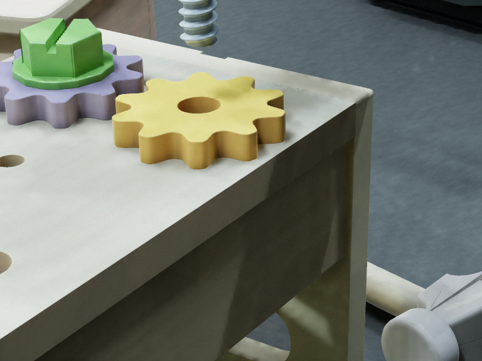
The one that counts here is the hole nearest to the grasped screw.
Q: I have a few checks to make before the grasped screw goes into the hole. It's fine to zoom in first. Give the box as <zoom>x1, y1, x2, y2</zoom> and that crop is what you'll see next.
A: <zoom>90, 0, 270, 180</zoom>
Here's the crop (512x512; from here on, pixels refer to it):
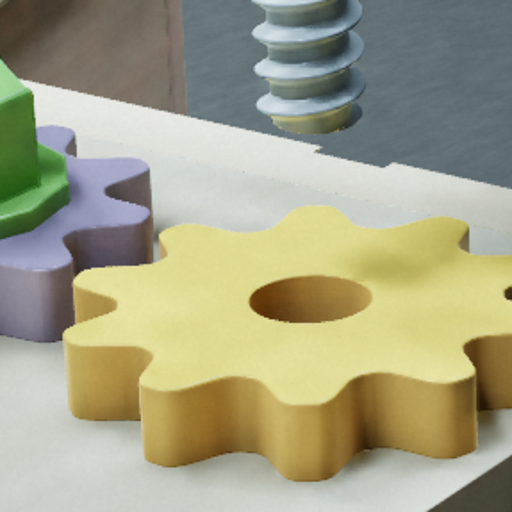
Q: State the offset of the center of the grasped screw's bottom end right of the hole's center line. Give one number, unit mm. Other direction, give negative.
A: 1.0
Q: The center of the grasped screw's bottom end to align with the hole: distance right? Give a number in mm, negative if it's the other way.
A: -1.0
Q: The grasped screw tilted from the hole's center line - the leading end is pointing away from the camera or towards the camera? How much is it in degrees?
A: 0.6 degrees away
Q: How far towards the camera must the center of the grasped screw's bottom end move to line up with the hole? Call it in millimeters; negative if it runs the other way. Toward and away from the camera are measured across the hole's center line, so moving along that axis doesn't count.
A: 1.4
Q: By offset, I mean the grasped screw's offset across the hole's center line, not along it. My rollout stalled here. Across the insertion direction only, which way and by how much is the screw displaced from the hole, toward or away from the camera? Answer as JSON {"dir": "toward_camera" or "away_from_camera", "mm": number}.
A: {"dir": "away_from_camera", "mm": 1.4}
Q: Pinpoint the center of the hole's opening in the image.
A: (310, 298)
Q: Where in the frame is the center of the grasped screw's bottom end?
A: (311, 118)
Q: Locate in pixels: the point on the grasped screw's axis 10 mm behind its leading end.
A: (307, 29)
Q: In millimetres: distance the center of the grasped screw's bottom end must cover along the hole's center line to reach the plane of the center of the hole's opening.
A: 20.0 mm
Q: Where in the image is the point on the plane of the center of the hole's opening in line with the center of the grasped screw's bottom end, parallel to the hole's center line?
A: (319, 292)
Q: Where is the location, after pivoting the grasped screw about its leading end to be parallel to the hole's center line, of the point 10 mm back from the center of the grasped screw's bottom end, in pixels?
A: (307, 29)
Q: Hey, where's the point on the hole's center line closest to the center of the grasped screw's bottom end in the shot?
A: (302, 123)
